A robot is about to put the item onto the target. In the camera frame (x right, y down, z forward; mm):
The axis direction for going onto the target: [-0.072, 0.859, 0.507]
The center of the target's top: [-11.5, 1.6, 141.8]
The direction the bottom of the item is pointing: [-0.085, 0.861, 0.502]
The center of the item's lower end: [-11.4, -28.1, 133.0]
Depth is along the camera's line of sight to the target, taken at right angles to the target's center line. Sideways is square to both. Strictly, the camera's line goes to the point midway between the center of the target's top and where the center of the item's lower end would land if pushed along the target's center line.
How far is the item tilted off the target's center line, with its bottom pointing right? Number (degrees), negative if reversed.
-1
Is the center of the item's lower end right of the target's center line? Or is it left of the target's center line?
left
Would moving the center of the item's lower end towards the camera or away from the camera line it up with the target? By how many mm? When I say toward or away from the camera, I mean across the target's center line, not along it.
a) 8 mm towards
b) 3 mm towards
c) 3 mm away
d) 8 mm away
a
